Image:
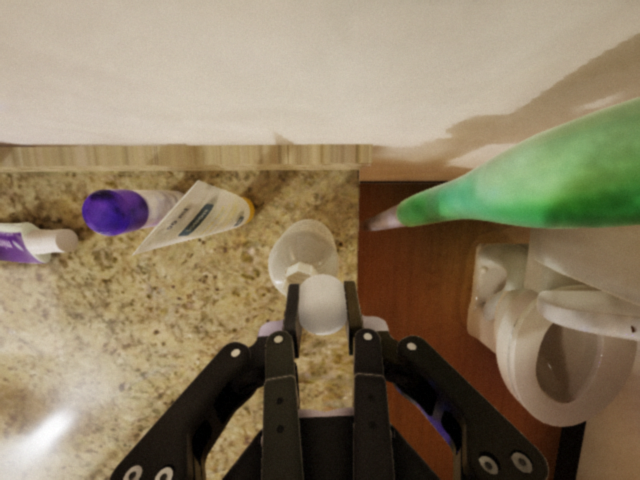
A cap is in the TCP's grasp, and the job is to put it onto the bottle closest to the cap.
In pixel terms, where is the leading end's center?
x=322, y=293
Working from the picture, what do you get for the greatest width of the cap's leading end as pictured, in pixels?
47 px
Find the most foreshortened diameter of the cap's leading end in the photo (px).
38 px
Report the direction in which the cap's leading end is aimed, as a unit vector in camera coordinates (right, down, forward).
[-0.01, -0.45, 0.89]
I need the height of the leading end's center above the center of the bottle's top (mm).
6.4 mm
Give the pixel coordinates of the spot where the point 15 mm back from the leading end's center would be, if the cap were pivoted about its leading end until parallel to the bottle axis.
x=322, y=303
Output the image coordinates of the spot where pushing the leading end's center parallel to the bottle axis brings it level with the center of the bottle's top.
x=322, y=290
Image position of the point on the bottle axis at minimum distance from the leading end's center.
x=298, y=290
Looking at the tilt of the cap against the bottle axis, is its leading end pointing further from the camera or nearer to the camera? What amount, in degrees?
nearer, 17 deg
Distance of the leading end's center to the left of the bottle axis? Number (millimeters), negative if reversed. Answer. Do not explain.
-14.2
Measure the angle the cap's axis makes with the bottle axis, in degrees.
17 deg
